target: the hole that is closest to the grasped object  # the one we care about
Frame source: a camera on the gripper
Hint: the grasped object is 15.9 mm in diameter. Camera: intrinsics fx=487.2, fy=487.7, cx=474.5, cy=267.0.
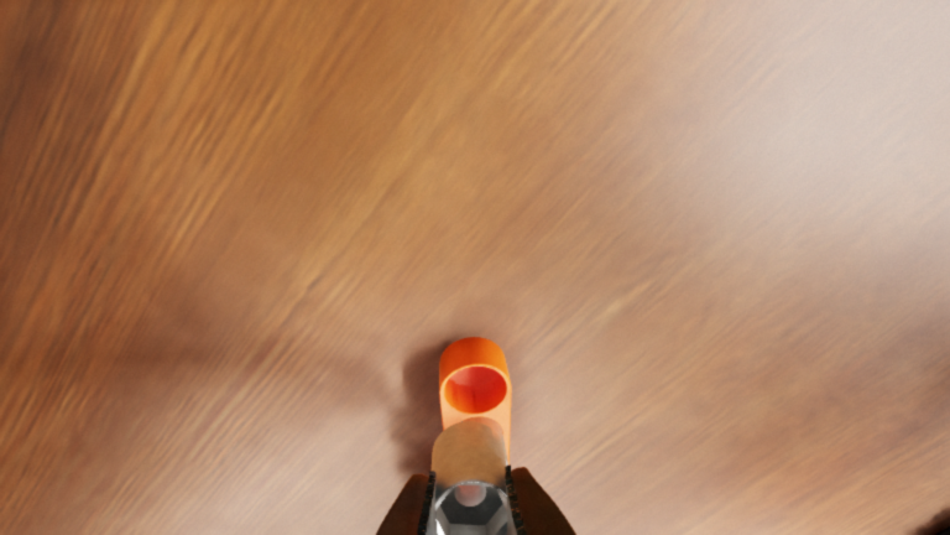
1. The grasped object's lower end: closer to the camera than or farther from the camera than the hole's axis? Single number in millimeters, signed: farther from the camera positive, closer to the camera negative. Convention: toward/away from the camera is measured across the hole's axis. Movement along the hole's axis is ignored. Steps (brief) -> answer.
Leading end at (468, 452), hole at (475, 390)
Gap along the axis ≈ 19.3 mm
Pushed straight in, it lands at (463, 391)
Its miss has a component of 0.9 px closer to the camera
Scale that way ≈ 2.92 px/mm
Offset = 0.9 / 2.92 = 0.3 mm
Answer: -0.3

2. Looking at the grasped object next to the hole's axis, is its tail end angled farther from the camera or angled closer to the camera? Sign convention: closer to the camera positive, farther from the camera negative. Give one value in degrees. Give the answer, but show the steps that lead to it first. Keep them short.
If it were straight, the grasped object would be seen about 50° from end-on
It's seen about 32° from end-on
Its tail end leans 50 - 32 = 18° closer to the camera, so its leading end points farther from the camera
Answer: 18

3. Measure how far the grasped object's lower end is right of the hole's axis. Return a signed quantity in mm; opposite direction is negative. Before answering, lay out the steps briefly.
Leading end at (468, 452), hole at (475, 390)
Gap along the axis ≈ 19.3 mm
Pushed straight in, it lands at (463, 391)
Its miss has a component of 12.3 px left
Scale that way ≈ 3.9 px/mm
Offset = 12.3 / 3.9 = 3.2 mm
Answer: -3.2

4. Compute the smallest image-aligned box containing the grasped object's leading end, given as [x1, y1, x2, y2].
[432, 420, 503, 484]

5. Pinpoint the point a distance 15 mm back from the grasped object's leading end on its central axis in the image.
(471, 497)

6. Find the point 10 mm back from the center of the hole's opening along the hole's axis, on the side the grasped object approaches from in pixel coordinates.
(478, 420)

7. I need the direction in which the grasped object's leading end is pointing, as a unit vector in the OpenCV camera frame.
[-0.06, -0.20, 0.98]

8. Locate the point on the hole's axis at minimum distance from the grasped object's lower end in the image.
(482, 452)

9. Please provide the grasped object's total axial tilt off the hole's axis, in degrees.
18
